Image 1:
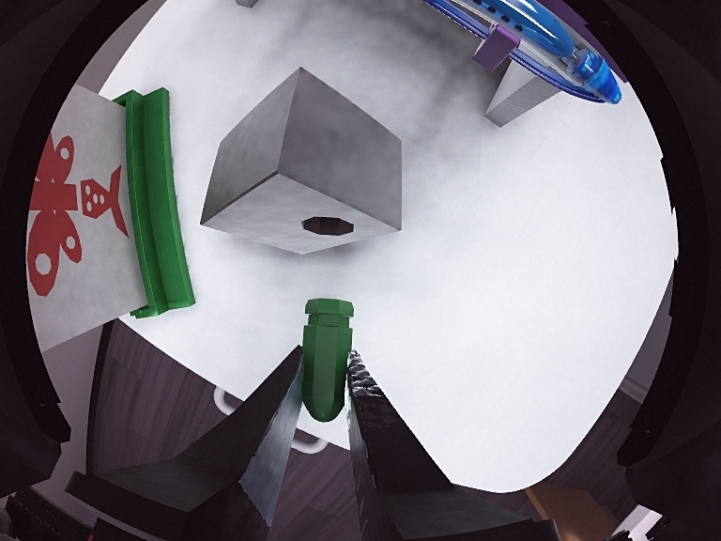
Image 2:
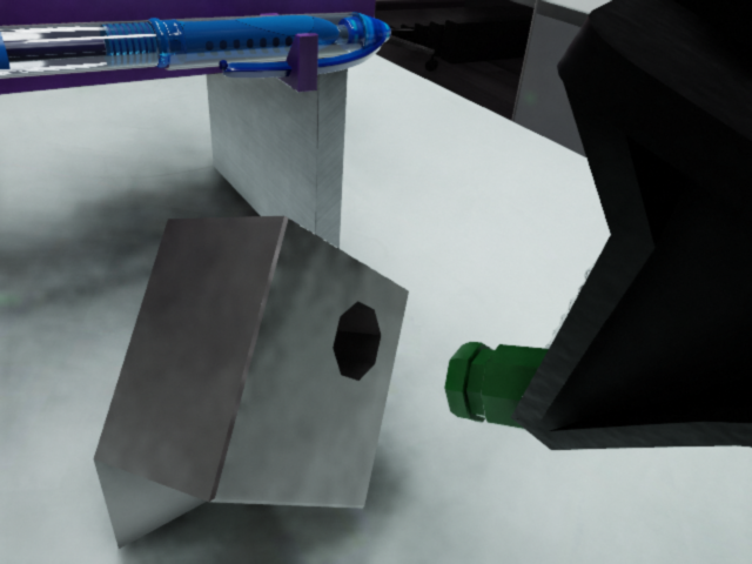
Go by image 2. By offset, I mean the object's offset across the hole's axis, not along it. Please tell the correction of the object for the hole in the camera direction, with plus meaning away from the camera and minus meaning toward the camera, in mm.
-7 mm

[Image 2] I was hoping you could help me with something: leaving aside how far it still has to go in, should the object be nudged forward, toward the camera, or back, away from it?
forward

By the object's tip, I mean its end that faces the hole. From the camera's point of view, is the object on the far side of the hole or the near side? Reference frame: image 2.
The far side

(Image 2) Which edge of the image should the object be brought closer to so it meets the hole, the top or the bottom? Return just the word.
top

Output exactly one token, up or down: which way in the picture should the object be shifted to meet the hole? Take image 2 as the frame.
up

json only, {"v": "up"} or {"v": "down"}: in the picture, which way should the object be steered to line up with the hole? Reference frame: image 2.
{"v": "up"}
